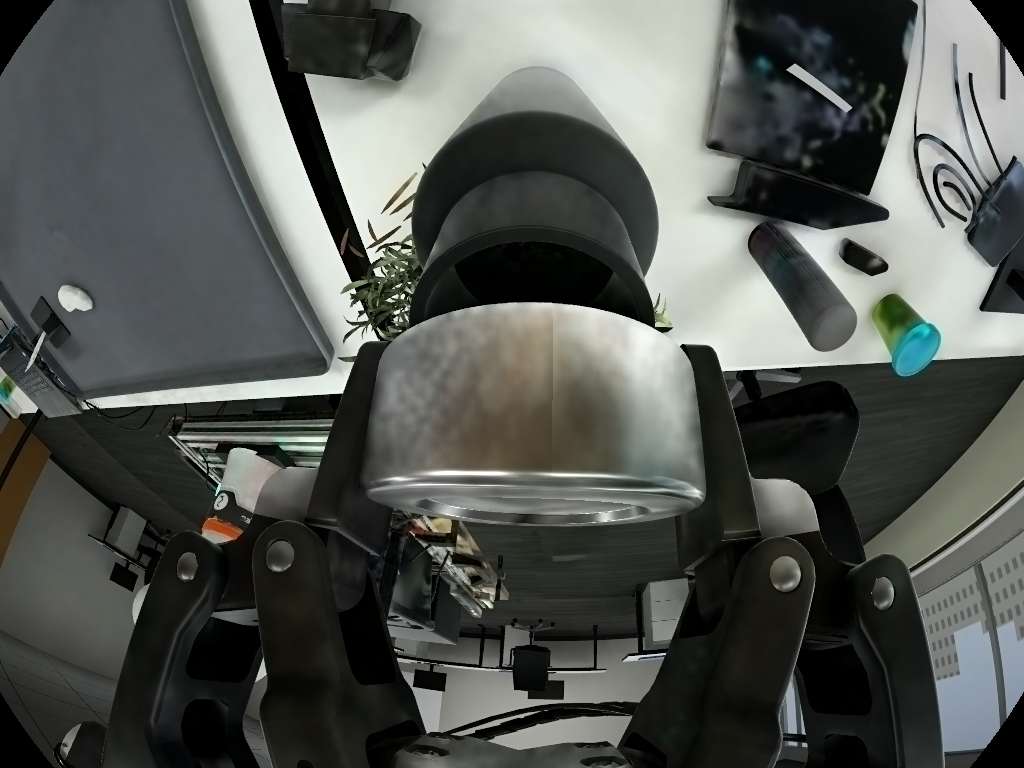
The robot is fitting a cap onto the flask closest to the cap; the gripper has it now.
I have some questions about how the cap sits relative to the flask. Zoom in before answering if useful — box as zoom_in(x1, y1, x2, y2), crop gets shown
zoom_in(320, 40, 760, 480)
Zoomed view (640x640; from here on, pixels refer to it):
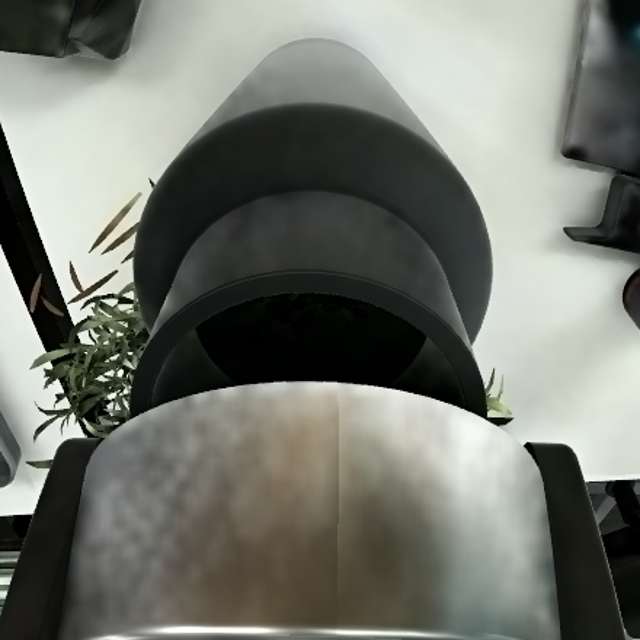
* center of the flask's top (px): [307, 436]
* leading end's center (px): [313, 509]
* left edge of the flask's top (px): [129, 432]
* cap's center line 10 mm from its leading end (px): [311, 585]
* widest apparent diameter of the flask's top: 361 px
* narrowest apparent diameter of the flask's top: 276 px
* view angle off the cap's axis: 67°
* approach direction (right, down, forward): [0.06, -0.74, 0.67]
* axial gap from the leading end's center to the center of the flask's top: 10.5 mm
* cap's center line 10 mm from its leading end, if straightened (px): [311, 573]
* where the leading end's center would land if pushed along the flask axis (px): [315, 453]

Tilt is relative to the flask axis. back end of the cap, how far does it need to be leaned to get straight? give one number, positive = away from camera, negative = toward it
-19°

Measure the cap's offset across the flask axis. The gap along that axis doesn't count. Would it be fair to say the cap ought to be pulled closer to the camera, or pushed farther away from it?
pulled

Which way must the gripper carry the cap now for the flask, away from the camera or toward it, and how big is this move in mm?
Toward the camera, 3.0 mm.

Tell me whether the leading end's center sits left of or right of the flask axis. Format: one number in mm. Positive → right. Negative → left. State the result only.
1.2

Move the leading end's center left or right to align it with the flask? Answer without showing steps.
left
